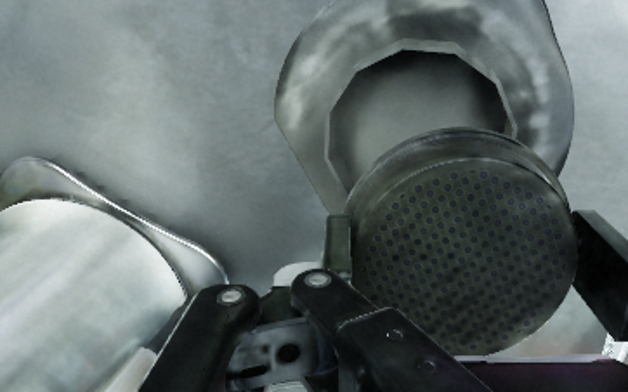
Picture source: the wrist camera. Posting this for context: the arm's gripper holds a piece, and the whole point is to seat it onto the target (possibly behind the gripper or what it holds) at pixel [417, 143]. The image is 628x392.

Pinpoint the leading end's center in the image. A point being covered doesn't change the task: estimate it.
(452, 239)
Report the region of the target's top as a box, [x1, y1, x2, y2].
[324, 44, 517, 228]
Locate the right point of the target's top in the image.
(518, 138)
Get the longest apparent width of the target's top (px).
194
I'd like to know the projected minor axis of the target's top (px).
183
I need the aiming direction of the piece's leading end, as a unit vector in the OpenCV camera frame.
[-0.02, -0.40, 0.92]
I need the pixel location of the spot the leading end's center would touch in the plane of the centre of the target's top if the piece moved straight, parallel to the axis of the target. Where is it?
(451, 221)
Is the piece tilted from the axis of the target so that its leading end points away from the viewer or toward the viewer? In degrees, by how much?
1° away
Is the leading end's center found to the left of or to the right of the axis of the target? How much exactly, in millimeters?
10 mm right
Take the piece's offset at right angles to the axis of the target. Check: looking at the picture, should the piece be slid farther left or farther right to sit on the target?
Farther left
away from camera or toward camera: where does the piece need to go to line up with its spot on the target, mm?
toward camera, 29 mm
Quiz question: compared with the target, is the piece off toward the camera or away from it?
Away from it
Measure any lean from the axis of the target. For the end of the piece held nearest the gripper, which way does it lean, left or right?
right
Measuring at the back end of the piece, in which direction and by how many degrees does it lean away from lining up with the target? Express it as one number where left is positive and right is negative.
-8°
